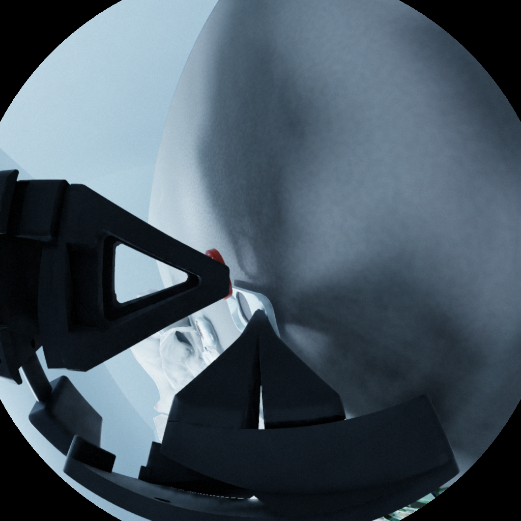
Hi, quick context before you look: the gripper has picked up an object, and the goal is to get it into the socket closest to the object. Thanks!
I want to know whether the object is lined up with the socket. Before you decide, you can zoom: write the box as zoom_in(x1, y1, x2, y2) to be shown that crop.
zoom_in(130, 90, 450, 410)
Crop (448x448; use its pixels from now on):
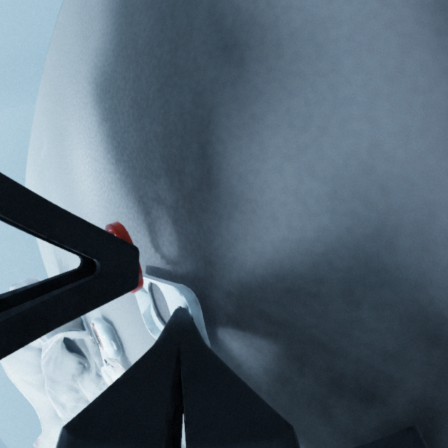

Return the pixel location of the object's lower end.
(127, 256)

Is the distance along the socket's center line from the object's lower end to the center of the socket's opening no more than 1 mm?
no

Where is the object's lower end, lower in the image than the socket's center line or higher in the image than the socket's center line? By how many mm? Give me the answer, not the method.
higher, 28.7 mm

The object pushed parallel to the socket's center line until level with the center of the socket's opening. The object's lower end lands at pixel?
(147, 249)

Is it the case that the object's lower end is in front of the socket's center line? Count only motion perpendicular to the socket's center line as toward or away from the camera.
yes

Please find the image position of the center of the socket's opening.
(163, 316)

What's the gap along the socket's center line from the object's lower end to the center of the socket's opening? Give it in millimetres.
8.9 mm

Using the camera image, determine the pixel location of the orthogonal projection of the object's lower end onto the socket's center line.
(145, 324)
